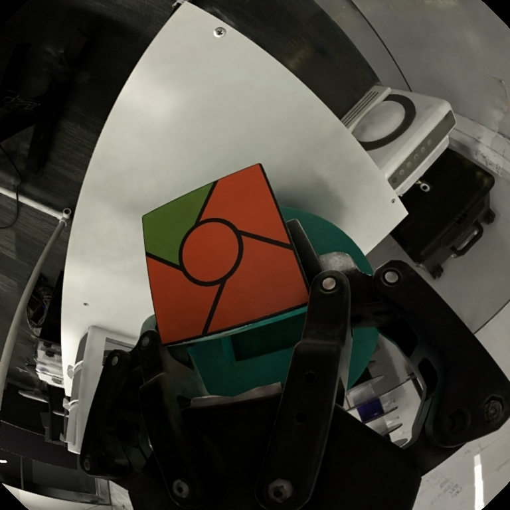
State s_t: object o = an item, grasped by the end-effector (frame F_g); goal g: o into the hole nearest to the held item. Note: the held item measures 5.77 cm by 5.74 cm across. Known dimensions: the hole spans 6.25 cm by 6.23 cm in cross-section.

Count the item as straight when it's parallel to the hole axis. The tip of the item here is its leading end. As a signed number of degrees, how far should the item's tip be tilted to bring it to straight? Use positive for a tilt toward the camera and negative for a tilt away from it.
+9°
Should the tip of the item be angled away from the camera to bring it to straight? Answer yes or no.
no
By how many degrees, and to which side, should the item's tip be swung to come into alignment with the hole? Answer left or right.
10 degrees, left
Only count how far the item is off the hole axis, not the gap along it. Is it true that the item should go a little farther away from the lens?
No
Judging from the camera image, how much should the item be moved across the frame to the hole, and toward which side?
3.8 mm toward the right
